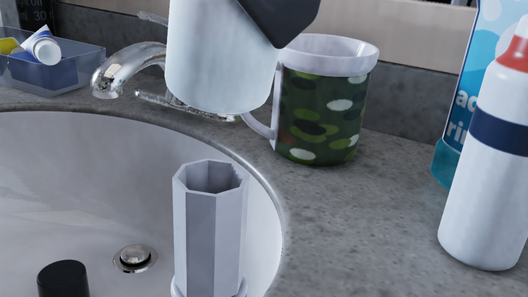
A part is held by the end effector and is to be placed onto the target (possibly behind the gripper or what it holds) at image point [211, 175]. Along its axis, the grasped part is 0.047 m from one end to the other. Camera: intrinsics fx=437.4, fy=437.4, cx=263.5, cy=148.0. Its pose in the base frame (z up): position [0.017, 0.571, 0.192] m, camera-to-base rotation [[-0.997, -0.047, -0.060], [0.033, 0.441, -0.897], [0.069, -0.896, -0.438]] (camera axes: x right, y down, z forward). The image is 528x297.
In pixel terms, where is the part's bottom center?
(217, 89)
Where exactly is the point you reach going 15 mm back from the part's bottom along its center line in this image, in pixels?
(224, 40)
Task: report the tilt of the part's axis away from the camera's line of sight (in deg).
61
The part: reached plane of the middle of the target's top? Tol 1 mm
no
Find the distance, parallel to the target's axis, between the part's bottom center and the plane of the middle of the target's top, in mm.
30 mm
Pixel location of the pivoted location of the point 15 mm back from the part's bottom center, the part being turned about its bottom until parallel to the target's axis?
(218, 36)
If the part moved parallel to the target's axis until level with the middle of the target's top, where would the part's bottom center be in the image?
(215, 179)
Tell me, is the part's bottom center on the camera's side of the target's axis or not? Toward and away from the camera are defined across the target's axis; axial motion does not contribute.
yes
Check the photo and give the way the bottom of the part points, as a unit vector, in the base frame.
[0.13, -0.17, -0.98]
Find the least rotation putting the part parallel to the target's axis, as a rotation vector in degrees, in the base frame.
[10, 7, 0]
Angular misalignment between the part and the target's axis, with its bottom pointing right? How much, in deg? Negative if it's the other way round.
-7
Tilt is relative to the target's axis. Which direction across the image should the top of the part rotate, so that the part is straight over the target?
Left
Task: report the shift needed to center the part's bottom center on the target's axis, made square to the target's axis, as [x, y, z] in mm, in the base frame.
[1.3, -2.4, 0.0]
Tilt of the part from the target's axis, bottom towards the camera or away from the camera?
away
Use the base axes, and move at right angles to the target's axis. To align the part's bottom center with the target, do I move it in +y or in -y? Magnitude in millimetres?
2 mm -y
